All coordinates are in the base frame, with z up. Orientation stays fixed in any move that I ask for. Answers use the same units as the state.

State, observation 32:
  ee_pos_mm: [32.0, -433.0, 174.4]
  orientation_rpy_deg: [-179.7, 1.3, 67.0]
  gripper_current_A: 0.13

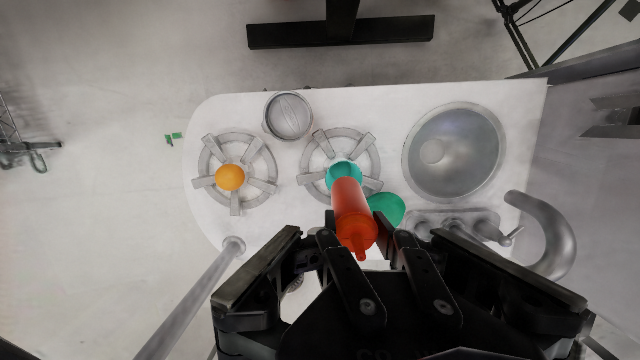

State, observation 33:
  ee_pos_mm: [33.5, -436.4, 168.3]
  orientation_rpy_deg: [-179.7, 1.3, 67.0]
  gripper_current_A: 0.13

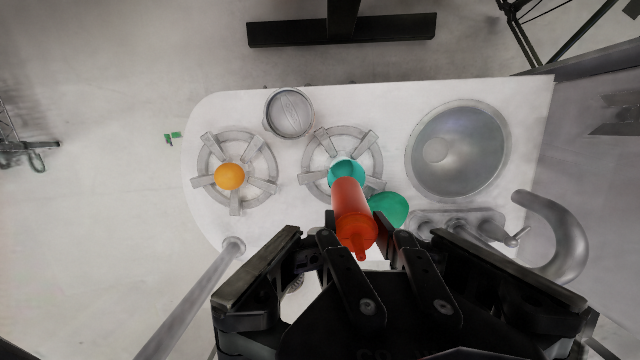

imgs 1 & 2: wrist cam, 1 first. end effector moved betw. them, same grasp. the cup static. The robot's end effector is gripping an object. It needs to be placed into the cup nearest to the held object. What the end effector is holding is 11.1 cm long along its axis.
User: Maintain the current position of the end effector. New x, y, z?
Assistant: [33.5, -436.4, 168.3]

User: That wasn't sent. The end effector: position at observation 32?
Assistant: [32.0, -433.0, 174.4]
